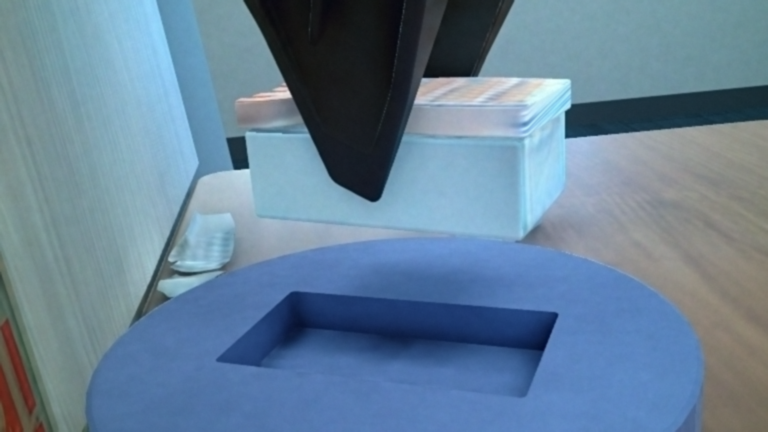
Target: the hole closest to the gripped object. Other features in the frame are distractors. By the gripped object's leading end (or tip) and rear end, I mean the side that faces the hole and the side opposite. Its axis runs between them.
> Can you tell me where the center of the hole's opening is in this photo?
(390, 336)

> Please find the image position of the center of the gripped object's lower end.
(410, 205)

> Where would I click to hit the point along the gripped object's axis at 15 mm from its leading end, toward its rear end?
(406, 145)

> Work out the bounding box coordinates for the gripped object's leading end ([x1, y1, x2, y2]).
[253, 176, 566, 242]

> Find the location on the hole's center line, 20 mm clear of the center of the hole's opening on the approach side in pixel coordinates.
(384, 255)

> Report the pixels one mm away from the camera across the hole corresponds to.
1.9

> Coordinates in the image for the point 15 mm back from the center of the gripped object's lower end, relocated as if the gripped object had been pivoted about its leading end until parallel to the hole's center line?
(406, 145)

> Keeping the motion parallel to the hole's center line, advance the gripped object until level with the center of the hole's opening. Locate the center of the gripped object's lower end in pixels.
(417, 299)

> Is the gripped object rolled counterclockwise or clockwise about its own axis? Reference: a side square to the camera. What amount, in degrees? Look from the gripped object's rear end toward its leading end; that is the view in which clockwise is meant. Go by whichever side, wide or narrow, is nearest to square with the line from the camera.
clockwise, 25°

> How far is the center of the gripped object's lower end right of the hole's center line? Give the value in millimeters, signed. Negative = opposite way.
7

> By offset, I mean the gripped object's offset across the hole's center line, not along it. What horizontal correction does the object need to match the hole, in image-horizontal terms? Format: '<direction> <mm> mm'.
left 7 mm

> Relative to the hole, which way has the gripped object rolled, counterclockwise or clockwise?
clockwise

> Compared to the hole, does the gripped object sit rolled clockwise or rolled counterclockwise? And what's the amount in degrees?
clockwise, 5°

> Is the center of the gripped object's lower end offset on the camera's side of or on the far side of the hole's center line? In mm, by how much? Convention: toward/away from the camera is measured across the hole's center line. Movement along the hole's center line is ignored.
far side, 20 mm

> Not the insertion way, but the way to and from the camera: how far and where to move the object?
20 mm closer to the camera

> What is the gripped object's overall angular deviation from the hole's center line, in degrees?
0°

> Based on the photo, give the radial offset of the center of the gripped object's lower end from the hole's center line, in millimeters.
21 mm
